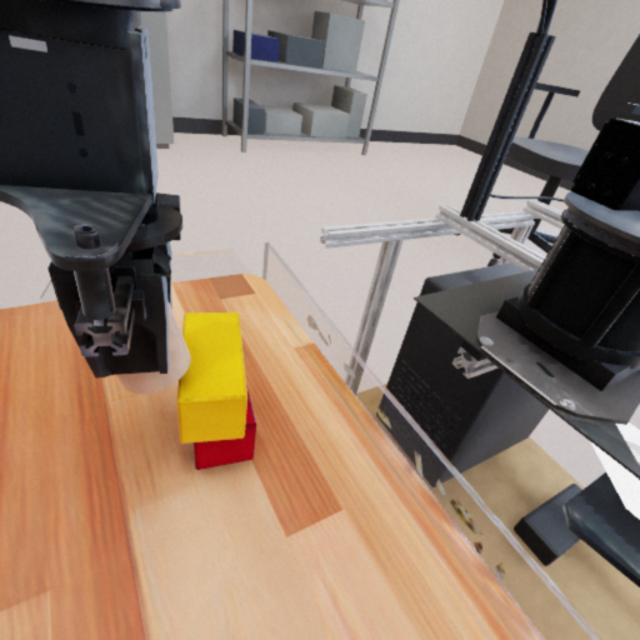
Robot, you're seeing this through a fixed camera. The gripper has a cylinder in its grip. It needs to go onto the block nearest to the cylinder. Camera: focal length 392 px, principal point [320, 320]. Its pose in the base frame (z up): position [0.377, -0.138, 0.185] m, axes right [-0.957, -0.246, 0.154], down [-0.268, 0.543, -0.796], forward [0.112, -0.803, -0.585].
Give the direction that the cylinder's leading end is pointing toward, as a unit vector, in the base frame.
[-0.20, -0.12, -0.97]

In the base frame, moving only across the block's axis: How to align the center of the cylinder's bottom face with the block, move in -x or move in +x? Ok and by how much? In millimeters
-x, 13.4 mm

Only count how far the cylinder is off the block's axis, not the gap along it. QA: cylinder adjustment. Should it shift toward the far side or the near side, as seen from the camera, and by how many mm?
Far side, 13.2 mm

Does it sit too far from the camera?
No.

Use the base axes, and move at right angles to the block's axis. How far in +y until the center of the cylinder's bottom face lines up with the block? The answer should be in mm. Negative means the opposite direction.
-23.8

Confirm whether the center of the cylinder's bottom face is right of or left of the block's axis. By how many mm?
Left, 23.9 mm

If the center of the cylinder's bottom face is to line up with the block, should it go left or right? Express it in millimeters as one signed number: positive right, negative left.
23.9

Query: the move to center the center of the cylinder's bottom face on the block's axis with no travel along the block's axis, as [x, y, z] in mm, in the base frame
[-13.4, -23.8, 0.0]

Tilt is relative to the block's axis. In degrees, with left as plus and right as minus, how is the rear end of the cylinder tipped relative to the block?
+14°

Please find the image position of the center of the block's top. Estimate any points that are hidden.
[212, 349]

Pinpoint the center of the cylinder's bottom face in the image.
[156, 367]

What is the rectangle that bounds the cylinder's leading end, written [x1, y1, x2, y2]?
[120, 343, 190, 394]

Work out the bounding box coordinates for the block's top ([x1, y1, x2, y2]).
[176, 311, 248, 400]

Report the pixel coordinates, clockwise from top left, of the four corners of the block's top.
[183, 311], [239, 311], [248, 396], [176, 400]

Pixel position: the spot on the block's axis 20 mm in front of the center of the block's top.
[212, 314]

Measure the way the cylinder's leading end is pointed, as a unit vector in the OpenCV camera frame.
[0.07, 0.77, 0.64]

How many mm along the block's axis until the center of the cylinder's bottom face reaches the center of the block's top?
4.3 mm

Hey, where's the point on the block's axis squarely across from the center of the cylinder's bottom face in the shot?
[212, 342]

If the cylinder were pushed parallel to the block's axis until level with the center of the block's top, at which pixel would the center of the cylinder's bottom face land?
[156, 374]
